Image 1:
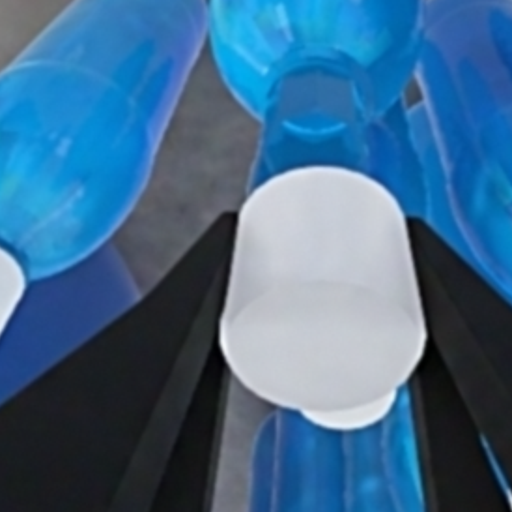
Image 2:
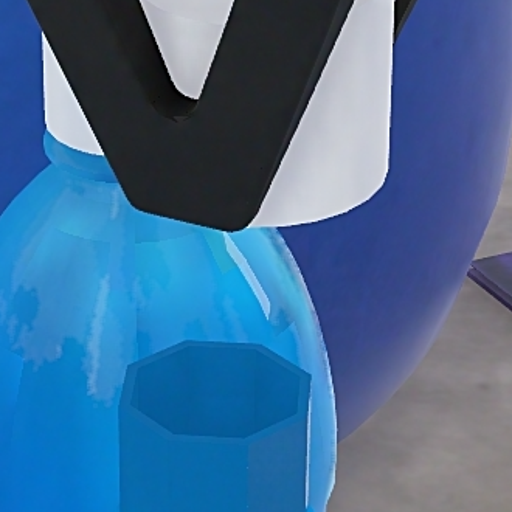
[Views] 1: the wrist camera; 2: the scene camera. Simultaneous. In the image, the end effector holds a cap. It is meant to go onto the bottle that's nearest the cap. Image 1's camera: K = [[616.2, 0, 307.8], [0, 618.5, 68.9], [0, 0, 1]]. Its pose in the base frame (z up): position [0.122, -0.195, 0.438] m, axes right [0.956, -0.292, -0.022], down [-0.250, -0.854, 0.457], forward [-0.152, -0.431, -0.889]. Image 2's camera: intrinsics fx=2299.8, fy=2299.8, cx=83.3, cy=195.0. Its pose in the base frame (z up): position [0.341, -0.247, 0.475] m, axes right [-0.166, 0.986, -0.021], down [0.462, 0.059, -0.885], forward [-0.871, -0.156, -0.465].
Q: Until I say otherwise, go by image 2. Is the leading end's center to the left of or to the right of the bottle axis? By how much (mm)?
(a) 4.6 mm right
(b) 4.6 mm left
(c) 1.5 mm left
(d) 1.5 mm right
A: a
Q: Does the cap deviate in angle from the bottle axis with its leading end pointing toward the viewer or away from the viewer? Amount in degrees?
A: away, 1°
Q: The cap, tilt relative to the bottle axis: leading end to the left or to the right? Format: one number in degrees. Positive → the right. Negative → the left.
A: 0
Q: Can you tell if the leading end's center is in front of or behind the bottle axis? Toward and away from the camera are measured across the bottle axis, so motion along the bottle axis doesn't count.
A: in front
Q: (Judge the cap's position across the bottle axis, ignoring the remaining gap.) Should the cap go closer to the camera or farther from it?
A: Farther
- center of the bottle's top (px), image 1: (313, 153)
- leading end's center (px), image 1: (321, 236)
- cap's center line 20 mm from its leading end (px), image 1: (322, 327)
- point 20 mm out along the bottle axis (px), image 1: (312, 209)
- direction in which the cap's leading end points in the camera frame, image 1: [0.01, -0.46, 0.89]
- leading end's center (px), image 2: (256, 163)
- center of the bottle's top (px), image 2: (215, 390)
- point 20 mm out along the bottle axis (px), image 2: (216, 252)
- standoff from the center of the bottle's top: 34.1 mm
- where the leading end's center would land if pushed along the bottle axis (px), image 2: (252, 407)
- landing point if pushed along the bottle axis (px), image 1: (321, 132)
